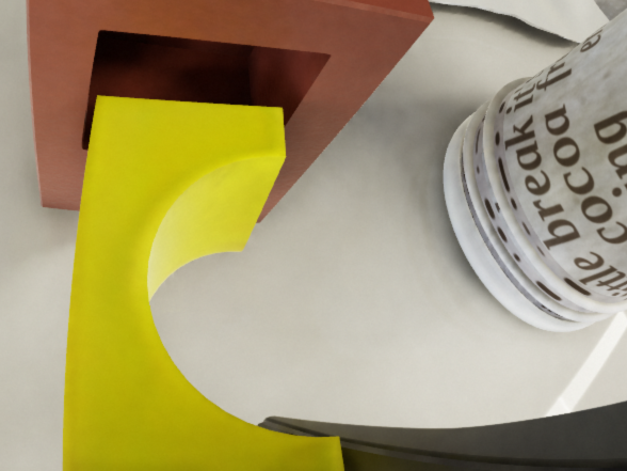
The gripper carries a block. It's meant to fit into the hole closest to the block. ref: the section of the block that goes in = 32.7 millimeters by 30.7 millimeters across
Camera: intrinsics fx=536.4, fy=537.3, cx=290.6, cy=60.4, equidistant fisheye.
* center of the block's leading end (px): (176, 155)
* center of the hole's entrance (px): (191, 108)
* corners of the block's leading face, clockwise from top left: (93, 79), (285, 105), (239, 210), (88, 194)
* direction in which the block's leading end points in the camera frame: [-0.12, -0.68, 0.72]
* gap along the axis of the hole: 3.9 mm
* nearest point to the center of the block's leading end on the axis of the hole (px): (191, 129)
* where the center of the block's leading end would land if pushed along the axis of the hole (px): (175, 136)
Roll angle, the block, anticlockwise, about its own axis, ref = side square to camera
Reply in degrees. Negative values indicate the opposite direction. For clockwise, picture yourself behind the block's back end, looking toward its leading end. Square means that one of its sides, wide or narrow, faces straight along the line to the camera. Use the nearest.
-7
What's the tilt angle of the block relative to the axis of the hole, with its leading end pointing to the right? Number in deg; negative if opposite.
1
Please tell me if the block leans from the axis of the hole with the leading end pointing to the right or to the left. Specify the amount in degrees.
1° right
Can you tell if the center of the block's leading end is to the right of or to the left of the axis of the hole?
left
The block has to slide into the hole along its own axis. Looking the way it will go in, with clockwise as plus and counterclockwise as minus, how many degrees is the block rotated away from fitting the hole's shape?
-2°
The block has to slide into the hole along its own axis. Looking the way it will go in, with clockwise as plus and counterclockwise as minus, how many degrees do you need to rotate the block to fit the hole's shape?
+2°
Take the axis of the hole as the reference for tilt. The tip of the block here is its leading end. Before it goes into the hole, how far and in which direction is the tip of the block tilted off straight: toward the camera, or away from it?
10° away from the camera
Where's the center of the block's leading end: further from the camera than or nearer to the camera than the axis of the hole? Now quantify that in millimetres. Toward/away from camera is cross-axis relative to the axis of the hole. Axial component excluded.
9.4 mm further
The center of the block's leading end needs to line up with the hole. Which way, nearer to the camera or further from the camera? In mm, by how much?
9.4 mm nearer
